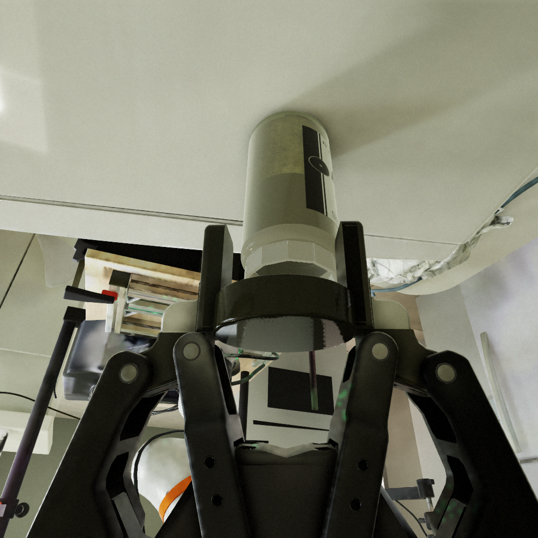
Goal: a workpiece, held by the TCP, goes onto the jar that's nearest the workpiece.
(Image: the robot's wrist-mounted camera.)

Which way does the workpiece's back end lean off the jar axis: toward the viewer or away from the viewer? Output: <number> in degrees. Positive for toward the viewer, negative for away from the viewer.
-9
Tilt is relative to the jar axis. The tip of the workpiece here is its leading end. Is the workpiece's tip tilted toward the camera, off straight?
Yes.
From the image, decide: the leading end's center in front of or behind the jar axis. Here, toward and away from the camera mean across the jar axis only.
in front
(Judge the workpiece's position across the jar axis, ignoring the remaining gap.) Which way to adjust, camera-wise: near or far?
Far.
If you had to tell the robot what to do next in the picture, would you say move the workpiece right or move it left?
I'd say move it right.
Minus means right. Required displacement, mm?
-2.7 mm
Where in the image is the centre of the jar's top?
(291, 286)
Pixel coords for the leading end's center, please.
(283, 301)
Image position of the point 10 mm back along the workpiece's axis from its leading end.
(284, 331)
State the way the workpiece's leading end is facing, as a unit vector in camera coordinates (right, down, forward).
[0.00, -0.90, 0.43]
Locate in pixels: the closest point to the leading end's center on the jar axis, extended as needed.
(291, 330)
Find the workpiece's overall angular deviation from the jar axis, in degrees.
9°
